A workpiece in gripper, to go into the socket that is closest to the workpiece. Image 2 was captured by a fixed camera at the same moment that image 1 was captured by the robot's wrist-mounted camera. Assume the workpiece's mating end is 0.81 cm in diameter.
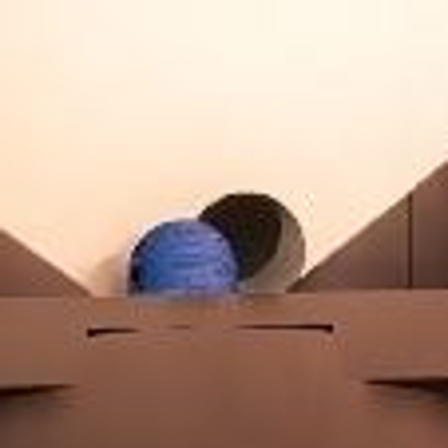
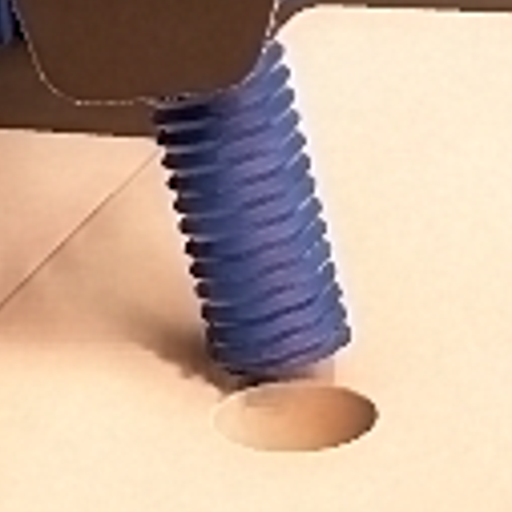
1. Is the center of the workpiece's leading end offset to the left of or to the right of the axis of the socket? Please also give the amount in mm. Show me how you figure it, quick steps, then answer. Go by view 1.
Leading end at [182, 270], socket at [245, 252]
Gap along the axis ≈ 1.8 mm
Pushed straight in, it lands at [180, 266]
Its miss has a component of 65.0 px to the left
Scale that way ≈ 13.16 px/mm
Offset = 65.0 / 13.16 = 4.9 mm
Final answer: 4.9 mm left

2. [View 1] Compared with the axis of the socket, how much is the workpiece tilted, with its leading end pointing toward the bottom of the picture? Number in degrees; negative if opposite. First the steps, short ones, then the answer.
Leading end at [182, 270]
10 mm back along its center line: [186, 318]
If it were straight, that would be at [194, 290]
The difference has a component of 28.3 px toward the bottom of the picture
At about 13.9 px/mm, that's 28.3 / 13.9 = 2.0 mm
Its rear end leans asin(2.0 / 10) = 12° that way, so its leading end points toward the top of the picture
Final answer: -12

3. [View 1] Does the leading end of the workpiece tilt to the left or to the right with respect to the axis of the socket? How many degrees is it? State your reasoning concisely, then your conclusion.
Leading end at [182, 270]
10 mm back along its center line: [186, 318]
If it were straight, that would be at [194, 290]
The difference has a component of 8.5 px to the left
At about 14.03 px/mm, that's 8.5 / 14.03 = 0.6 mm
Its rear end leans asin(0.6 / 10) = 3° that way, so its leading end points to the right
Final answer: 3° right
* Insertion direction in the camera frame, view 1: [-0.13, -0.13, 0.98]
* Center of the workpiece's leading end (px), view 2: [282, 349]
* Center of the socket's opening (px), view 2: [294, 414]
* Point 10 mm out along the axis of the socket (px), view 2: [289, 247]
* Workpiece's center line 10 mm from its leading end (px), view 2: [242, 185]
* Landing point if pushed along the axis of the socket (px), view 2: [283, 377]

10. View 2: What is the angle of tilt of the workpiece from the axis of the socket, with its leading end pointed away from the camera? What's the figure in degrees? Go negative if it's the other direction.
-5
